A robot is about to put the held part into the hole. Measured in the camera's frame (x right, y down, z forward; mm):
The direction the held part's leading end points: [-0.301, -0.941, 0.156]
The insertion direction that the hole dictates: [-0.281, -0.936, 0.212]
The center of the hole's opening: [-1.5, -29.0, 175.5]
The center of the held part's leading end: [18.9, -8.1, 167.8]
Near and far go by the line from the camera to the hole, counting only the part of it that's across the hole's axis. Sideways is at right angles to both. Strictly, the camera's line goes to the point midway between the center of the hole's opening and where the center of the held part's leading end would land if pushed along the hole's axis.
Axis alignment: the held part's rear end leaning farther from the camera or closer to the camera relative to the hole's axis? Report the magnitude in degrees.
3 deg farther
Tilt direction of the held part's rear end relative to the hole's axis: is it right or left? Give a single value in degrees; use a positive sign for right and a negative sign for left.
+1
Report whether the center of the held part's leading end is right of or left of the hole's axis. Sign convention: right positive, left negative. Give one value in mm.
+13.6
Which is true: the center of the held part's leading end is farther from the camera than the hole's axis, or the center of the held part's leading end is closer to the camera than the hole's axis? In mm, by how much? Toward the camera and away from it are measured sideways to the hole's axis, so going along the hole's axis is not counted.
0.9 mm closer
